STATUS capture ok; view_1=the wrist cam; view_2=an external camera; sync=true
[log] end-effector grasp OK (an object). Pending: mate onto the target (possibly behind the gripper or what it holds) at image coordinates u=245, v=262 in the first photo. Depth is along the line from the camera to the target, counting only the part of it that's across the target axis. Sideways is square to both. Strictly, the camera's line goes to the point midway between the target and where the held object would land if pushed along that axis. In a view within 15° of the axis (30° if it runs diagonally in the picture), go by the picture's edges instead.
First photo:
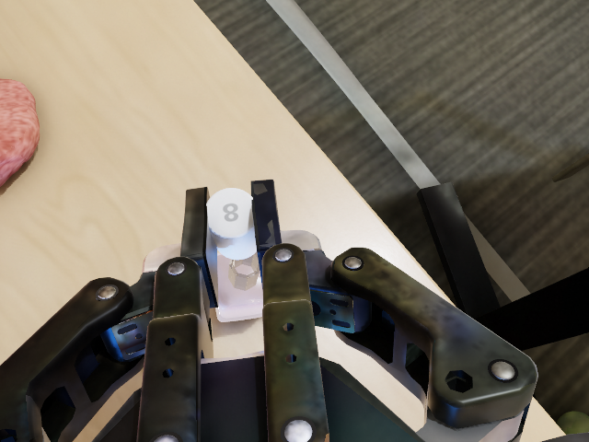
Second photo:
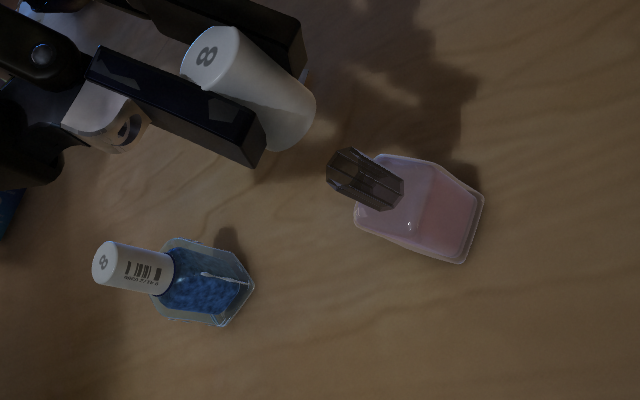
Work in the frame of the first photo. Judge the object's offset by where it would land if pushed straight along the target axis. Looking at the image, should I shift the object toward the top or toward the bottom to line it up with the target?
Shift it toward the bottom of the image.

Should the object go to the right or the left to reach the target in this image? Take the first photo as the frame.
The right

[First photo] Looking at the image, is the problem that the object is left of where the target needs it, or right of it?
It's left of it.

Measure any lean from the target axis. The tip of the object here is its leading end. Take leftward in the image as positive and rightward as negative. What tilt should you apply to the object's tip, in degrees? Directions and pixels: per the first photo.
6.5°
